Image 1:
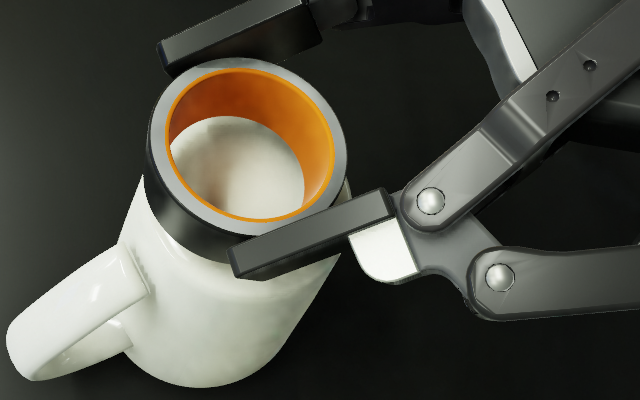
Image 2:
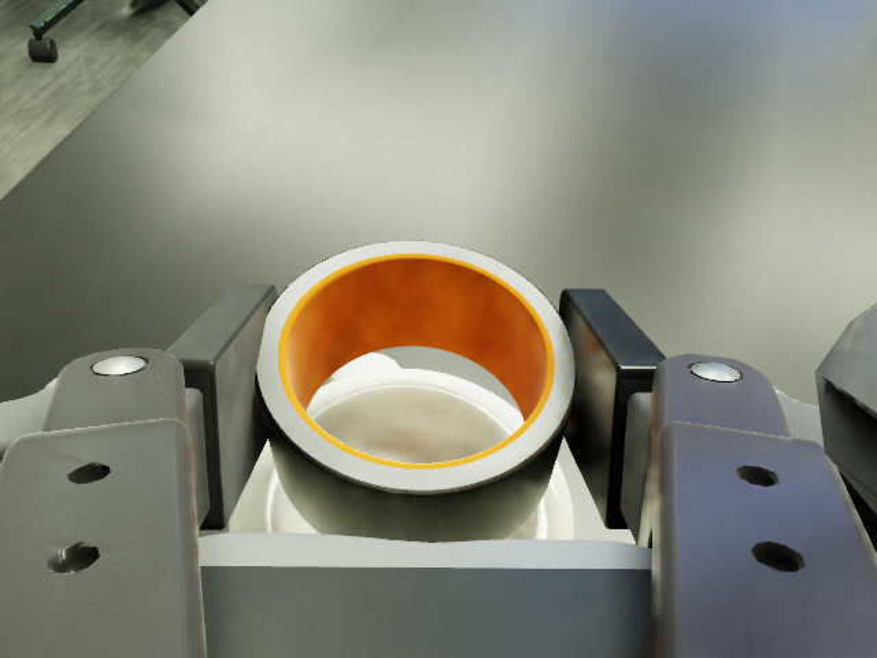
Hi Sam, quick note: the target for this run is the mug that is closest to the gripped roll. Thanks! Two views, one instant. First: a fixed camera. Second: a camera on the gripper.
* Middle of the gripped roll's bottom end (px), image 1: [235, 179]
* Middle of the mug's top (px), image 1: [254, 191]
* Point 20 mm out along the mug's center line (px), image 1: [271, 159]
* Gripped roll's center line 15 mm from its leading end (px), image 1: [246, 153]
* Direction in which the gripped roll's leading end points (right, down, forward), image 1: [-0.30, 0.39, 0.87]
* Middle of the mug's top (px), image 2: [405, 498]
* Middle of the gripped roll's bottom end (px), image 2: [415, 434]
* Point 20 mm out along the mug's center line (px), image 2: [410, 435]
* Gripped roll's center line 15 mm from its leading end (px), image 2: [420, 381]
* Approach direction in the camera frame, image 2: [-0.07, 0.64, 0.76]
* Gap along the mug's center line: 9 mm
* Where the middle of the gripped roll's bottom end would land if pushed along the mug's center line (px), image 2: [412, 462]
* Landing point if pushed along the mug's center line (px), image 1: [229, 193]

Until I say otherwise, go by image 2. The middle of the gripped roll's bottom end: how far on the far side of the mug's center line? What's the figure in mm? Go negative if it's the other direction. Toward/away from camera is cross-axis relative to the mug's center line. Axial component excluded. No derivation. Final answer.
7

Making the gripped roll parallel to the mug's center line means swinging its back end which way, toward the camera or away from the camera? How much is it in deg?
0.1° toward
